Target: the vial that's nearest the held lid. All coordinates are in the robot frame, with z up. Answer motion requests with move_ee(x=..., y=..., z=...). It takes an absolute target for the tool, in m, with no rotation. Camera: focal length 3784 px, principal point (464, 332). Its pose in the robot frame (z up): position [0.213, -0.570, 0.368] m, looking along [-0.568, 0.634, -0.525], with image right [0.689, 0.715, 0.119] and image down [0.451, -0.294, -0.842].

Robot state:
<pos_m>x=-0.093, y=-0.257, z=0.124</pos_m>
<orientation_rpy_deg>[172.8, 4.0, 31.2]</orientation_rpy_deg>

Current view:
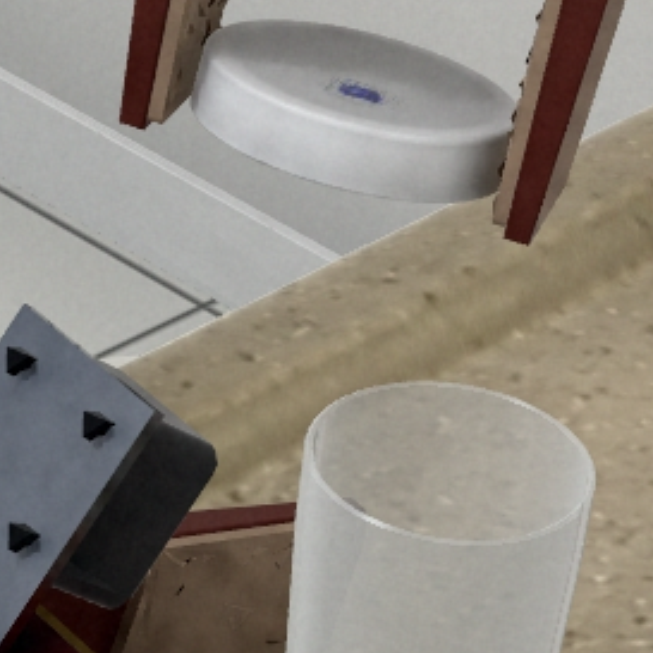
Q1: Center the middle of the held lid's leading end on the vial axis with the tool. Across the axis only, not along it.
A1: move_ee(x=-0.068, y=-0.256, z=0.124)
